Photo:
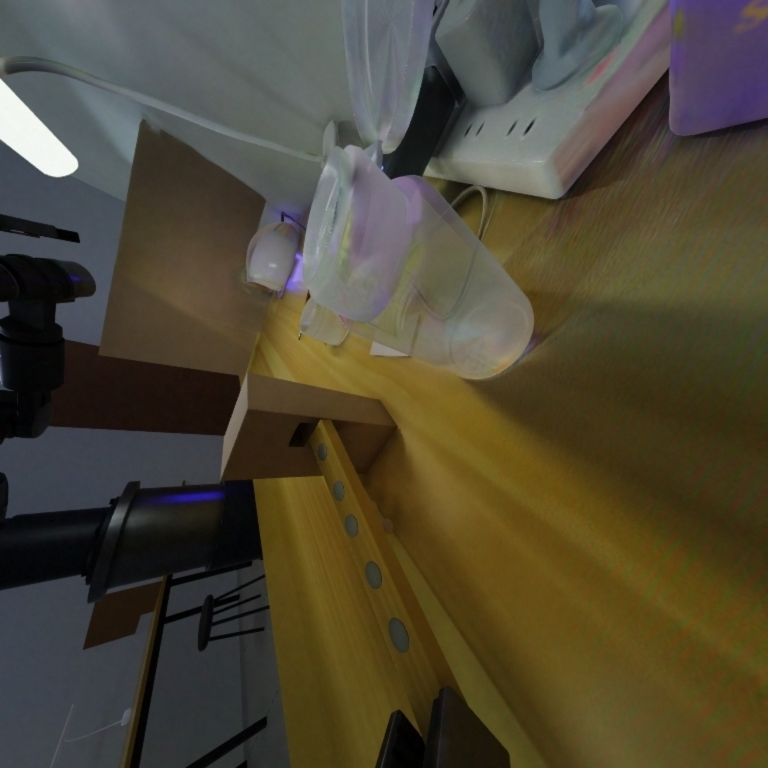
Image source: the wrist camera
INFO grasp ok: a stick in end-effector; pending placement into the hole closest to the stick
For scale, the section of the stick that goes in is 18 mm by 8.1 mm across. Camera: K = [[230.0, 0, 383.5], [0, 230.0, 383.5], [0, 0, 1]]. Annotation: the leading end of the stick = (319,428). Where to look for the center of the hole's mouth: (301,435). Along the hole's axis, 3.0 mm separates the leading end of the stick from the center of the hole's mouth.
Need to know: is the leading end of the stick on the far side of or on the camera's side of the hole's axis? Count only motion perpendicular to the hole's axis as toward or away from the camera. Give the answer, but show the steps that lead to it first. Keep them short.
Leading end at (319,428), hole at (301,435)
Gap along the axis ≈ 3.0 mm
Pushed straight in, it lands at (318,425)
Its miss has a component of 3.9 px towards the camera
Scale that way ≈ 1.07 px/mm
Offset = 3.9 / 1.07 = 3.6 mm
So: Camera's side

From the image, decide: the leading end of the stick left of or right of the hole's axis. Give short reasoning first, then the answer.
Leading end at (319,428), hole at (301,435)
Gap along the axis ≈ 3.0 mm
Pushed straight in, it lands at (318,425)
Its miss has a component of 18.8 px right
Scale that way ≈ 1.65 px/mm
Offset = 18.8 / 1.65 = 11.4 mm
So: Right

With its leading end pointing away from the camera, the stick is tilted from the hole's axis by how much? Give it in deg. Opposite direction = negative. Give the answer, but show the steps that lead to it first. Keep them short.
If it were straight, the stick would be seen about 47° from end-on
It's seen about 55° from end-on
Its tail end leans 55 - 47 = 8° away from the camera, so its leading end points towards the camera
So: -8
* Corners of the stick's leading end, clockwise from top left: (320,418), (331,419), (319,438), (308,438)
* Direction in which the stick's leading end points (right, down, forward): [-0.49, -0.64, 0.59]
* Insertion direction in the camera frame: [-0.43, -0.56, 0.71]
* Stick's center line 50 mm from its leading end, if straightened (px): (343,501)
